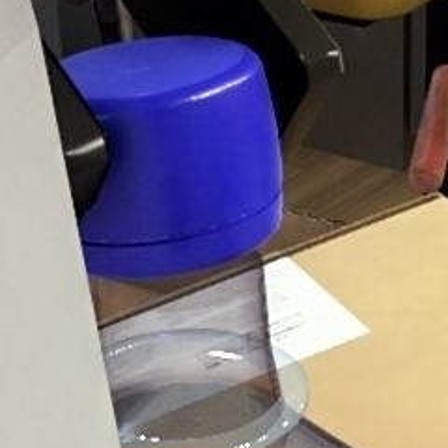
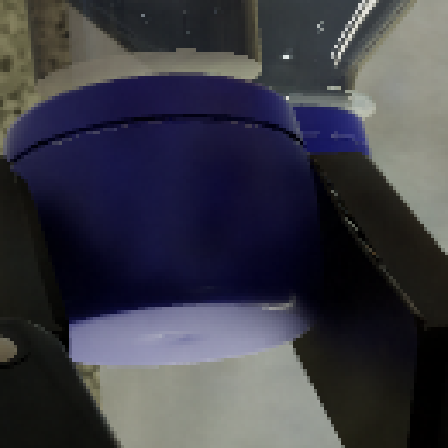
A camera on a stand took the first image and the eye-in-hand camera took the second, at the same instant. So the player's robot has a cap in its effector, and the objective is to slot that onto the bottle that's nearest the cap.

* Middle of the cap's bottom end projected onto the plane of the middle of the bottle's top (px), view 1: (169, 268)
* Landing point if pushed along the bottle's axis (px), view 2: (141, 81)
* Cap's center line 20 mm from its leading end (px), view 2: (169, 319)
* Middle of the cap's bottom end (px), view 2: (146, 125)
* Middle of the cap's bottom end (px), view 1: (167, 235)

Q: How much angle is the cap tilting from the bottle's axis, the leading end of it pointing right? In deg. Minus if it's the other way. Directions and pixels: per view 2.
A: -1

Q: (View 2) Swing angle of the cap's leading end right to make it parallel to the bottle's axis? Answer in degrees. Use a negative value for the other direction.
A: 1
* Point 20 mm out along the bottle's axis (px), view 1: (164, 120)
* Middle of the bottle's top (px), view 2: (147, 81)
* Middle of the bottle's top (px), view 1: (174, 267)
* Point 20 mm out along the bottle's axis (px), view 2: (167, 276)
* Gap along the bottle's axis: 5 mm

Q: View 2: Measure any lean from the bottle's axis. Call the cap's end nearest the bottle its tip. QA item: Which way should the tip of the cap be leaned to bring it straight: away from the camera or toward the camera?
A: The tip should be leaned 7° toward the camera.

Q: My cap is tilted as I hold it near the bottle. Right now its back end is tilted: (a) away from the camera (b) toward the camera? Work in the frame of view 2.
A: b
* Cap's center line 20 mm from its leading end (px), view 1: (142, 80)

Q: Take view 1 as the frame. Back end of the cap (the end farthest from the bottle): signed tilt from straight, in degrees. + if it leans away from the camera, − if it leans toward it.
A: 6°

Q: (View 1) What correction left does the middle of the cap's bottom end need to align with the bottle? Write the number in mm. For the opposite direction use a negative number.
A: -1
